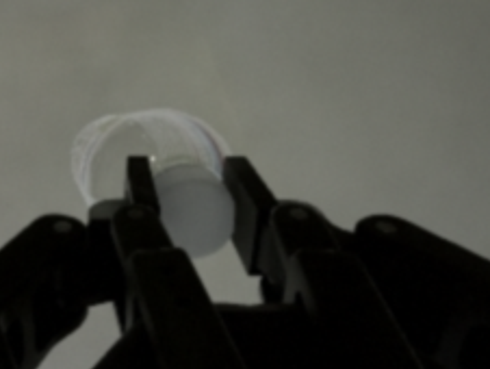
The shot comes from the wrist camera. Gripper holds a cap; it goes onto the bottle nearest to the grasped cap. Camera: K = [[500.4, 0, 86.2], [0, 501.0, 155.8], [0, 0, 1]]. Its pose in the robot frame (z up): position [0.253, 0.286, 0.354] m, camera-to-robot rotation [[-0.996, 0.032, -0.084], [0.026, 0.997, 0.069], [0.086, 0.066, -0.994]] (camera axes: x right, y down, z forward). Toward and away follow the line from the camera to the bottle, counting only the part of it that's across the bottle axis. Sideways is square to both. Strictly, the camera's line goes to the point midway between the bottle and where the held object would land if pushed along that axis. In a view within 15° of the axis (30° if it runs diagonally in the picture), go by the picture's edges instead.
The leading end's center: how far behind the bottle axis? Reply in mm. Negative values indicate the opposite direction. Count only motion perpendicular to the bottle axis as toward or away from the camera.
-2.0
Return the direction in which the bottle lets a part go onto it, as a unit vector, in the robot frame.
[0.00, 0.00, -1.00]
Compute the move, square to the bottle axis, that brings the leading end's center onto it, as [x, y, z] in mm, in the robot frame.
[-2.7, -0.7, 0.0]
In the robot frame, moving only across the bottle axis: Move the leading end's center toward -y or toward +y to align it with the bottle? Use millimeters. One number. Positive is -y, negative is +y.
0.7
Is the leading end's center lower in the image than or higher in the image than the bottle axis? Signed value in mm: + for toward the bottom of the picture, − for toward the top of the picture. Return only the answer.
2.0
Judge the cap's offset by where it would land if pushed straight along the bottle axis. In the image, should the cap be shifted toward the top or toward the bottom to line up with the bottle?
Toward the top
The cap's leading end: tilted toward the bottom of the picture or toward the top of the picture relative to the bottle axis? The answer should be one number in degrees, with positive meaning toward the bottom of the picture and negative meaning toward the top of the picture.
-14
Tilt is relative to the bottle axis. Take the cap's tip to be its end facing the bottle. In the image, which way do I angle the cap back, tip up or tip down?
Tip down
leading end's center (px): (184, 203)
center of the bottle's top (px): (182, 195)
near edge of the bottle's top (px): (146, 175)
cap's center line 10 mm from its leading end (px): (189, 215)
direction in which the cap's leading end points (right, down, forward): [0.01, -0.29, 0.96]
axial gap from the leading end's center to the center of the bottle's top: 11.9 mm
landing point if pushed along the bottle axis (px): (174, 197)
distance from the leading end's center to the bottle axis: 2.8 mm
